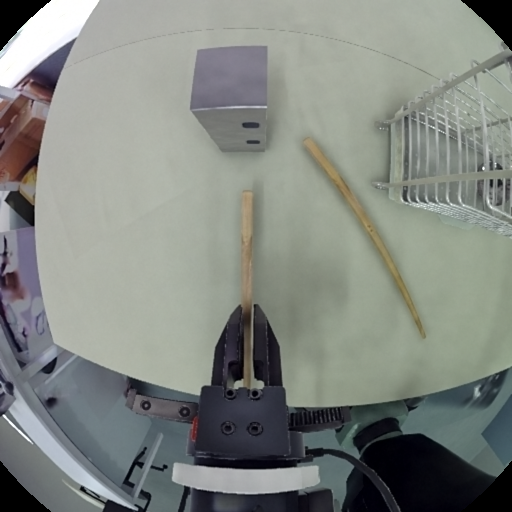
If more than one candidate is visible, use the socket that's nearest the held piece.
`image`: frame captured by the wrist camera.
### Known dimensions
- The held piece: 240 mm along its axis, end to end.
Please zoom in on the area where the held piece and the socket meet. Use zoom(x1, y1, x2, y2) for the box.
zoom(180, 110, 330, 260)
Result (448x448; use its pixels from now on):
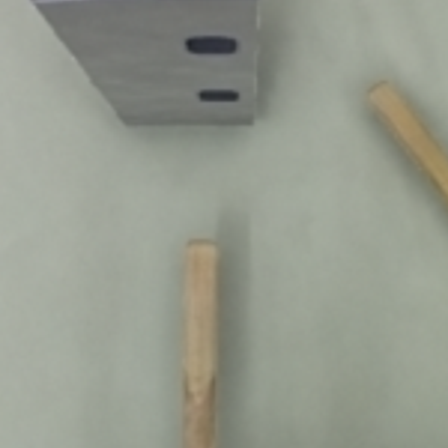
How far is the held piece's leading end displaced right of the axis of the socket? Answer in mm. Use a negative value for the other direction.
-3.0
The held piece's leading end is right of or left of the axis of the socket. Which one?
left
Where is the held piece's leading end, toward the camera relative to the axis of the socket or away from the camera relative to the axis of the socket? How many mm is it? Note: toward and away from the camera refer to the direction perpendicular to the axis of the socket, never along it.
Unclear from this view: probably between 10.0 mm toward and 1.0 mm away. I'd look again from closer, or from another side.
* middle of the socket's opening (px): (218, 96)
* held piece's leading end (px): (201, 241)
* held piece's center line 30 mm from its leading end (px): (200, 374)
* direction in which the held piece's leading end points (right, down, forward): [0.01, -0.98, -0.19]
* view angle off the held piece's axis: 84.2 deg
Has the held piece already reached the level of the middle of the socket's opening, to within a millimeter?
no
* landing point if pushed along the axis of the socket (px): (205, 93)
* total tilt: 1.2 deg
